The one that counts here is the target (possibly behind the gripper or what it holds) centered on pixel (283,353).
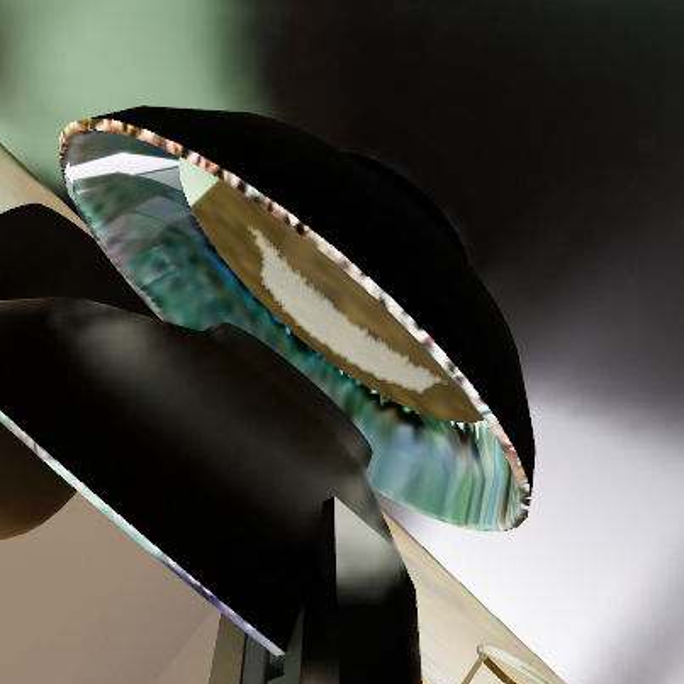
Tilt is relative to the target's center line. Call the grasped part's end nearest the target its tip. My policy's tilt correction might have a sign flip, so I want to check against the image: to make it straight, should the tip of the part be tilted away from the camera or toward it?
The tip should be tilted away from the camera.
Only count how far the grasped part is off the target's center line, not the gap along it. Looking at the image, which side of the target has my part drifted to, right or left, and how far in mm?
Right, 4.7 mm
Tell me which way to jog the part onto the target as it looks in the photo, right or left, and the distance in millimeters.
Left, 4.7 millimeters
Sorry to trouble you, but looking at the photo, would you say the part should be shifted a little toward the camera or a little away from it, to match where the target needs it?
away
